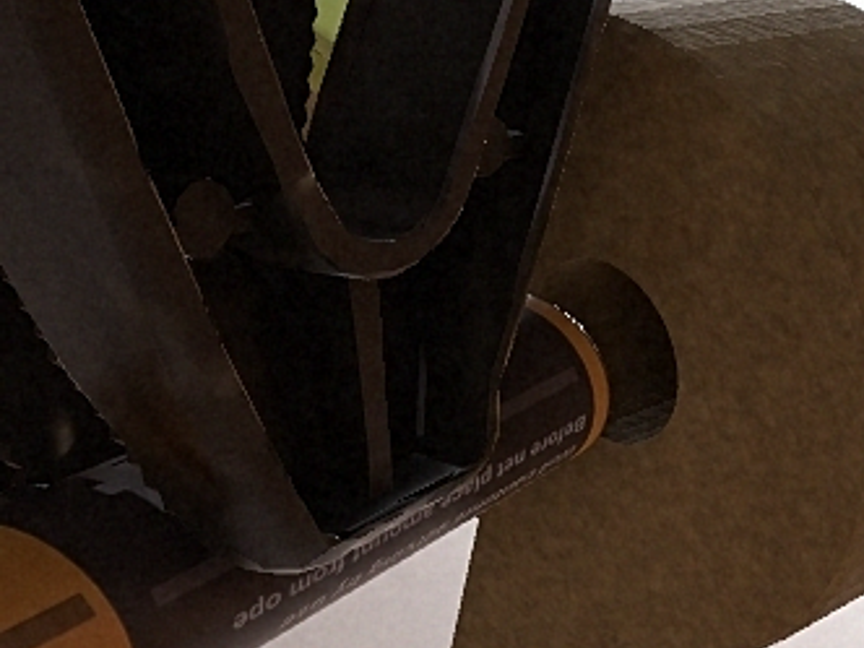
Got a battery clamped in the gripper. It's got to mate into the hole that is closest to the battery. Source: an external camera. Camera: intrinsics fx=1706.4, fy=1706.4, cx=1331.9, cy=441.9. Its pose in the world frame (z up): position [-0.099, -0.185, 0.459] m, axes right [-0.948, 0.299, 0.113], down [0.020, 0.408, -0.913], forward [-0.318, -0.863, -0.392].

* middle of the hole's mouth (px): (605, 352)
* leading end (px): (537, 373)
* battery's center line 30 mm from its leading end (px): (83, 608)
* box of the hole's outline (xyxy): [536, 257, 678, 444]
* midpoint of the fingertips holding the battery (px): (230, 499)
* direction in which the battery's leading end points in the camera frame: [0.20, -0.36, 0.91]
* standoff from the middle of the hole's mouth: 5.0 mm
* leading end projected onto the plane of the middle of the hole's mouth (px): (607, 350)

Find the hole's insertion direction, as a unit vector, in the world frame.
[-0.69, -0.72, 0.00]

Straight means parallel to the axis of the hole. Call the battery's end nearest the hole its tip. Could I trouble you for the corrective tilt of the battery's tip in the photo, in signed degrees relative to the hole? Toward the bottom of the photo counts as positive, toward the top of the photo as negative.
+6°

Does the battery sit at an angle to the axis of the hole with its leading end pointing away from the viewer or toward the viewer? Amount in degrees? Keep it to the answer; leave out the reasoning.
away, 13°

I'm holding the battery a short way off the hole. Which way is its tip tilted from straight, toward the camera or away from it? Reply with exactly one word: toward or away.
away

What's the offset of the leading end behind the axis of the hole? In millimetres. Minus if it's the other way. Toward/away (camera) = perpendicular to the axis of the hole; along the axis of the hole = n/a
-0.2

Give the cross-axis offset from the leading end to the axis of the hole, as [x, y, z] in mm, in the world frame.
[0.1, -0.1, -0.2]

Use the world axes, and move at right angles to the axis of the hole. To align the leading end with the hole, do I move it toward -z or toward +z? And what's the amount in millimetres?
-z, 0.2 mm
